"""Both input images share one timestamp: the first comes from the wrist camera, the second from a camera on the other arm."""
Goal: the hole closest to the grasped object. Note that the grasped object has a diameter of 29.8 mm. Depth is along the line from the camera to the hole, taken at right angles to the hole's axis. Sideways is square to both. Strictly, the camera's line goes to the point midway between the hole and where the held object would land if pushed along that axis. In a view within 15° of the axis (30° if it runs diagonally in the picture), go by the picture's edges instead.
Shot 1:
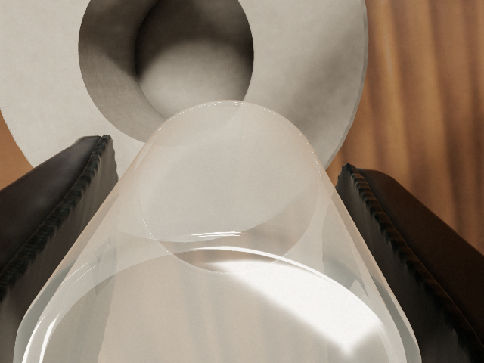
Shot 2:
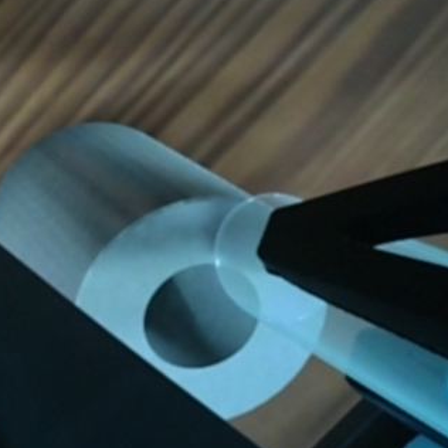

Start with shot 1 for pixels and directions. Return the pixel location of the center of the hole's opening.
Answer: [163, 56]
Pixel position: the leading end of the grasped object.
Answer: [228, 194]
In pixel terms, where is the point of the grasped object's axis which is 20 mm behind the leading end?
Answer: [224, 259]
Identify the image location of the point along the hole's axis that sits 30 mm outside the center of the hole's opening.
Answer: [70, 46]
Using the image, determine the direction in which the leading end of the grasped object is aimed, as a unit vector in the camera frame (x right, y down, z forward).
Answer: [-0.01, -0.35, 0.94]
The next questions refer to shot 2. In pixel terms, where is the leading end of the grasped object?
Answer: [276, 257]
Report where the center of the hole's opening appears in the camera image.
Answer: [201, 317]
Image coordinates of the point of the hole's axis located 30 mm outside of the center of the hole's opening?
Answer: [336, 437]
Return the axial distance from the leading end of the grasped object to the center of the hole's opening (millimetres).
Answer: 8.6 mm
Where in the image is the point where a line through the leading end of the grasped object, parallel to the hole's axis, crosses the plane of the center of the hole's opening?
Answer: [241, 233]
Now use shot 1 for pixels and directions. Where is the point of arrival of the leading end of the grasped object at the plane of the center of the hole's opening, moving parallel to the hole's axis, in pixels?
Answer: [237, 181]
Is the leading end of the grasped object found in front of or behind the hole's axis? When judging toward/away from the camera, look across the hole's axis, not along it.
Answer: In front
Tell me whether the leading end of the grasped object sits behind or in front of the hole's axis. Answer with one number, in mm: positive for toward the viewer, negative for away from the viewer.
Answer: 3.4
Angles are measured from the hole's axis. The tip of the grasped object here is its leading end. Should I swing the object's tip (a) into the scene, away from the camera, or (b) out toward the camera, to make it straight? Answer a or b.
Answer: b
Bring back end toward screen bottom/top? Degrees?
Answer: Toward screen top, 10.0°
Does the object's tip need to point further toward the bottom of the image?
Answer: Yes
